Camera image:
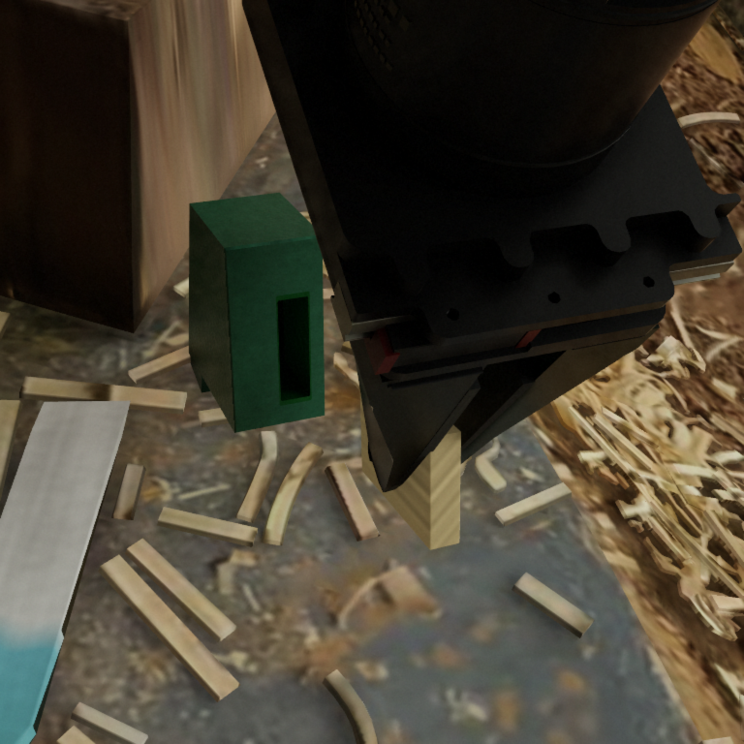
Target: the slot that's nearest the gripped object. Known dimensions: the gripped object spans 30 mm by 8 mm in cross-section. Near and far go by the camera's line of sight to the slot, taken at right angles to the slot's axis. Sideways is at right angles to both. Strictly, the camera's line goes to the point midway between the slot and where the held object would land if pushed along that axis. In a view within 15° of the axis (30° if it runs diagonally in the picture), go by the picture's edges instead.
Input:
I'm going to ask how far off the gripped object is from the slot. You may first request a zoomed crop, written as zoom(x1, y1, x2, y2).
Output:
zoom(130, 240, 490, 600)
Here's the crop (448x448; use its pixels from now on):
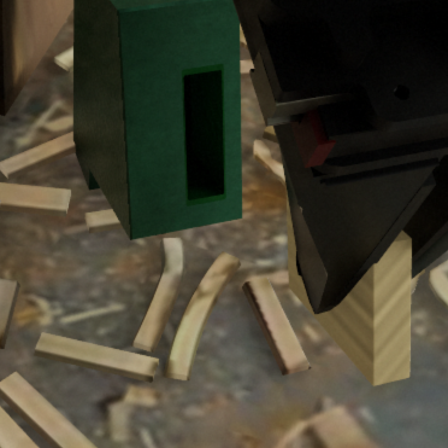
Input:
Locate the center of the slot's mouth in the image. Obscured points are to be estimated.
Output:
x=204, y=136
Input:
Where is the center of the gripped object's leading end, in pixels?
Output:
x=303, y=222
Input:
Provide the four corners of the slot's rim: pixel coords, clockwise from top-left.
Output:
x=183, y=75, x=221, y=69, x=224, y=193, x=187, y=200
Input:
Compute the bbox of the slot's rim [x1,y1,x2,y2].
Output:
[183, 69, 224, 200]
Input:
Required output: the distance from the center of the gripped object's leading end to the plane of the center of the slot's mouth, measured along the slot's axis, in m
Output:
0.0229 m
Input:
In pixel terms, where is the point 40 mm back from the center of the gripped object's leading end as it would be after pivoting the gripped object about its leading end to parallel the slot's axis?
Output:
x=382, y=320
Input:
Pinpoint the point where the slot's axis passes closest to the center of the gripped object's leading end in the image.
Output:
x=239, y=182
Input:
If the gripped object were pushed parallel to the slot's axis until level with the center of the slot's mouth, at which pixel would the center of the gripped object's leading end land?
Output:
x=266, y=175
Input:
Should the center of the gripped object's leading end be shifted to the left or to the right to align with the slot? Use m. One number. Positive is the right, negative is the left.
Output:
-0.0055
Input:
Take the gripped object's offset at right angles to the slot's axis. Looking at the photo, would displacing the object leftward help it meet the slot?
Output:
Yes
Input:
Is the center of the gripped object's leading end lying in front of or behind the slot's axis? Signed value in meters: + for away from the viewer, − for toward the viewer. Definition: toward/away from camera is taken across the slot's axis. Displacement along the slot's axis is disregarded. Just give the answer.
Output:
0.0183
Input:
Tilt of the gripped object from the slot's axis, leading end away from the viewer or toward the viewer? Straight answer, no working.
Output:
away
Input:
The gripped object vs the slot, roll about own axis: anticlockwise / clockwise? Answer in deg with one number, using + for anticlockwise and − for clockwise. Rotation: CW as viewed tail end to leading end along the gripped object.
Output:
-0.4
